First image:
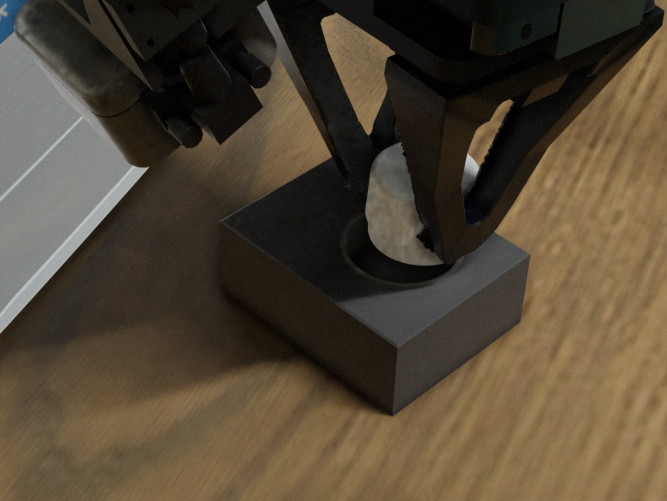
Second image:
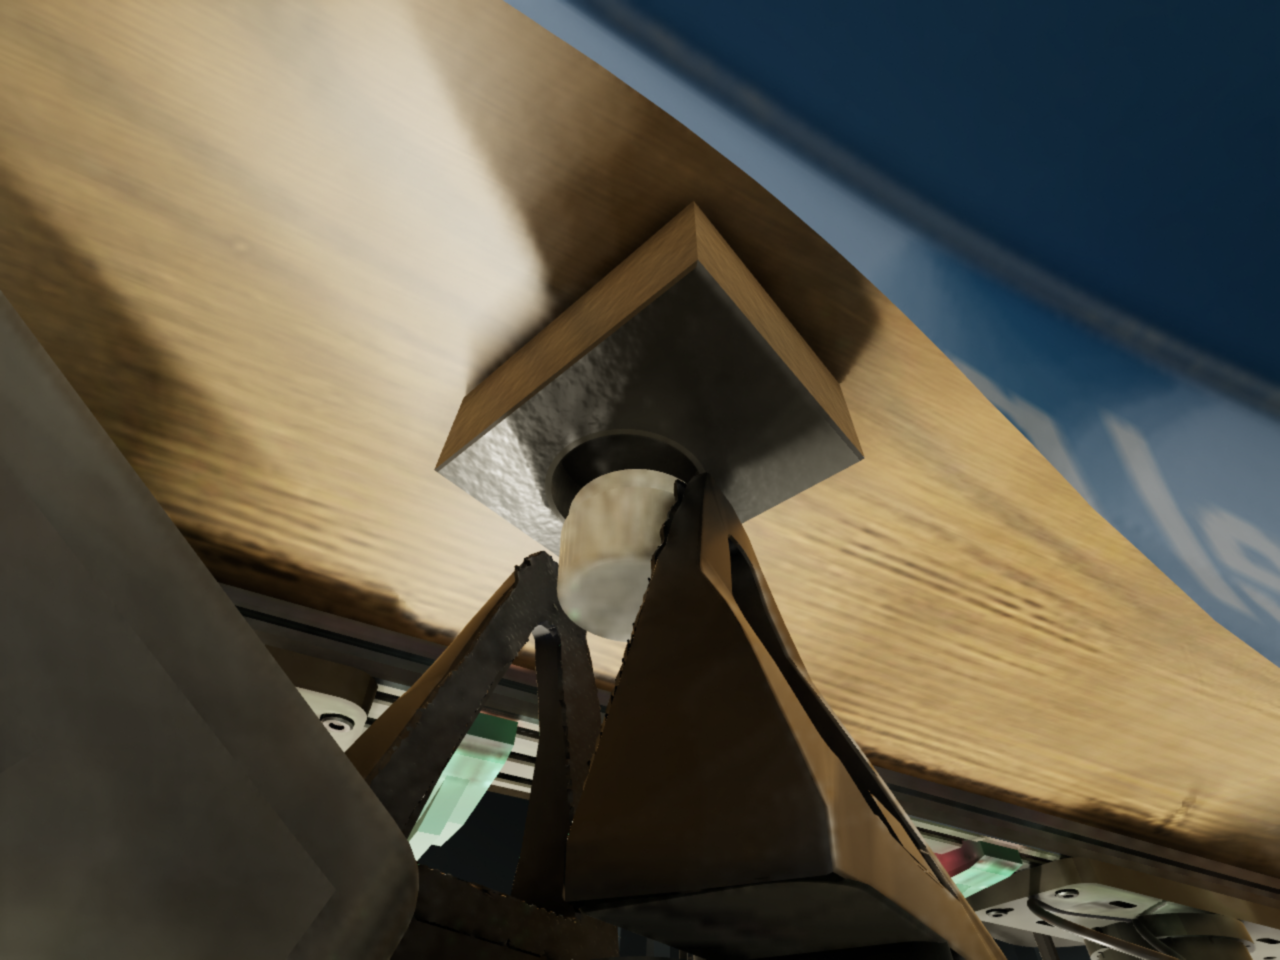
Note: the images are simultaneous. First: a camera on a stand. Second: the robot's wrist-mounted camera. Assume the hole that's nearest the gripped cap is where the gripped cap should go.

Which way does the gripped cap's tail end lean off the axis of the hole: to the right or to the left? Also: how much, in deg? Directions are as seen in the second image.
0.6° right

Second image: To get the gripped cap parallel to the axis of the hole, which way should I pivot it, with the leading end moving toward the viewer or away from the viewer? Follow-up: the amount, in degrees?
0.0°

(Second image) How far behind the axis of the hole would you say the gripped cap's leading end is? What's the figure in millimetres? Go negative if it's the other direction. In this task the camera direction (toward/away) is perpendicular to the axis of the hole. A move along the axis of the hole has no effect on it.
5

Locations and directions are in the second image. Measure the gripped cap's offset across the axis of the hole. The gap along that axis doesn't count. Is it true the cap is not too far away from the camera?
No
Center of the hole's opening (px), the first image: (402, 244)
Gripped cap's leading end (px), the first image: (420, 231)
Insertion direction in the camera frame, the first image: [-0.03, 0.76, 0.65]
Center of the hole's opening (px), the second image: (627, 493)
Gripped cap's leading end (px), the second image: (638, 519)
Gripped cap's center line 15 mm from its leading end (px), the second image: (636, 575)
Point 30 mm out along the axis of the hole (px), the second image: (618, 615)
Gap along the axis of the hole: 2 mm
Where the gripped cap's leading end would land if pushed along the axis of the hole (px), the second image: (638, 511)
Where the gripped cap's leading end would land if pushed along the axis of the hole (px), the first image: (420, 238)

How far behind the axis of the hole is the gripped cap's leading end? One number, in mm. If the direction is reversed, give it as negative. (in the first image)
3

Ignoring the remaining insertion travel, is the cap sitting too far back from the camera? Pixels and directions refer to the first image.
Yes.
